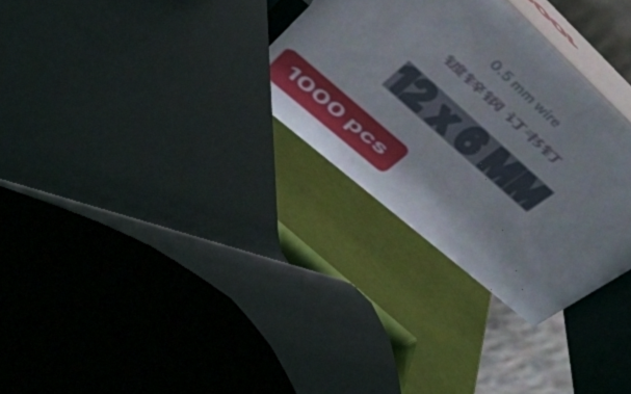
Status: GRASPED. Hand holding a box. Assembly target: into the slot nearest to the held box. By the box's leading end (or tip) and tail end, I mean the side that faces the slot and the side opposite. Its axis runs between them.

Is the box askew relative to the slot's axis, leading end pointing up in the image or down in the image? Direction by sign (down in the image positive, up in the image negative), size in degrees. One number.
2.7

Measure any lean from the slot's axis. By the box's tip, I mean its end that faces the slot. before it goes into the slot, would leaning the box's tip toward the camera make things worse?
yes

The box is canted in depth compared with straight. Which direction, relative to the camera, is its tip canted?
Toward the camera

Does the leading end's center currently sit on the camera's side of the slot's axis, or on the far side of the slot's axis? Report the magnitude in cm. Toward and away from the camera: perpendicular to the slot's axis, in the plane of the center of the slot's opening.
0.07 cm to the far side

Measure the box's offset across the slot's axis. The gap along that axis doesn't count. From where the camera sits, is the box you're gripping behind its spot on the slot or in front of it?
Behind

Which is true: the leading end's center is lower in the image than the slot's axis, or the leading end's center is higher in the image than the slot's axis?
higher

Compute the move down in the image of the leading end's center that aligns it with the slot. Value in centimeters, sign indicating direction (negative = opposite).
0.17

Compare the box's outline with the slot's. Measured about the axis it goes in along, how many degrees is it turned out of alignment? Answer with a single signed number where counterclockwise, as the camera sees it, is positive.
+4.5 degrees

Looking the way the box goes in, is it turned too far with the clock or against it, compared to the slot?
Against it

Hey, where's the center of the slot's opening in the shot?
(268, 278)

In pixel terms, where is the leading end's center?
(395, 174)

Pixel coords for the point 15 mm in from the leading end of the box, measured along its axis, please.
(475, 110)

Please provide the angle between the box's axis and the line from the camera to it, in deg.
59.5

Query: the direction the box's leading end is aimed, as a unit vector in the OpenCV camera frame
[-0.70, 0.61, 0.38]

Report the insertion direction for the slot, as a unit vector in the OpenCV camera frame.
[-0.68, 0.55, 0.49]

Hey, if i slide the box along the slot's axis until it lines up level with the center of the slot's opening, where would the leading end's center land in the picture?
(265, 266)
